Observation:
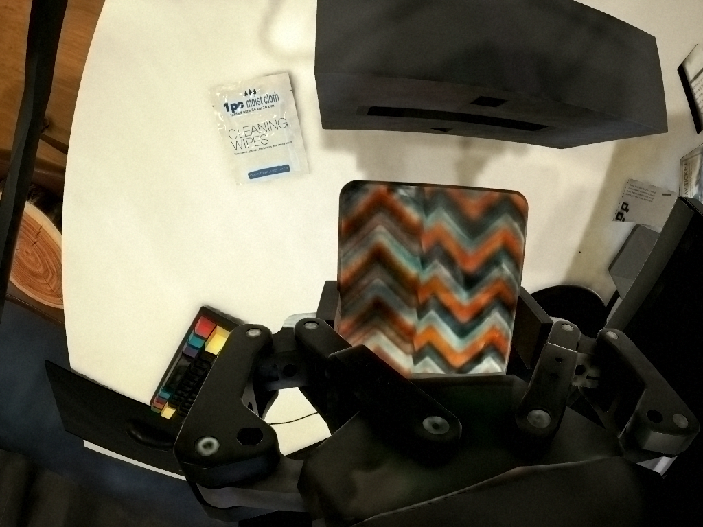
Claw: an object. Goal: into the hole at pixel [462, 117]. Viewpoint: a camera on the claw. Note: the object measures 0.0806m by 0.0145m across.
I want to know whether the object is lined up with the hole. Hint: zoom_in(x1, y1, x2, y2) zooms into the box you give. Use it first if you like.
zoom_in(240, 10, 650, 420)
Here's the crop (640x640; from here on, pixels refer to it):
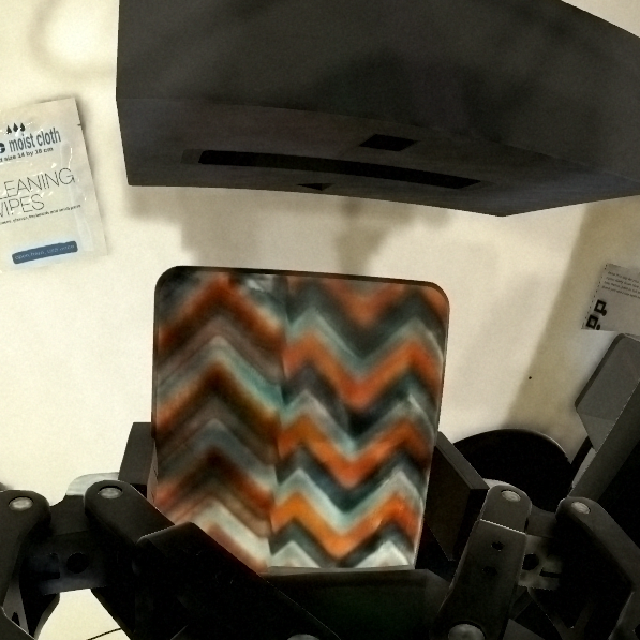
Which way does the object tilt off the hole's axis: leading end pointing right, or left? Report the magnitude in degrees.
right, 1°
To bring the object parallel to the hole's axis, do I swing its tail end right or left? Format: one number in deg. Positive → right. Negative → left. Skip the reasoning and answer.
1
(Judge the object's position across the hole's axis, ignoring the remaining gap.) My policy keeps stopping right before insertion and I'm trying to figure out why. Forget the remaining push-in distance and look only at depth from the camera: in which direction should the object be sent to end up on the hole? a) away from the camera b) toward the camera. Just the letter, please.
a
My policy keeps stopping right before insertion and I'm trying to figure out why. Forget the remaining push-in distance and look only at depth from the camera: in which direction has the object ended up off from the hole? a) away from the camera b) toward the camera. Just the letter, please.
b
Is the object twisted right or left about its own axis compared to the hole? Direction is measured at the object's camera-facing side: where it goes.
left
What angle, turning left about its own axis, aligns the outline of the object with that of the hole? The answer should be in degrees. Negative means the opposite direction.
-5
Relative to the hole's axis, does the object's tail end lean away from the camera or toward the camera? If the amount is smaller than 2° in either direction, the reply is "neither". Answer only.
neither
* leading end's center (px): (306, 272)
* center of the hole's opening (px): (346, 167)
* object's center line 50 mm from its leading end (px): (295, 452)
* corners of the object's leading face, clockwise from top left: (165, 264), (444, 282), (423, 282), (167, 266)
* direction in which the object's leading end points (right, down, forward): [0.03, -0.98, -0.19]
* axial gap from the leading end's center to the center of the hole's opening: 30 mm
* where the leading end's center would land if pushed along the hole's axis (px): (307, 163)
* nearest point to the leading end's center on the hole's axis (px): (346, 274)
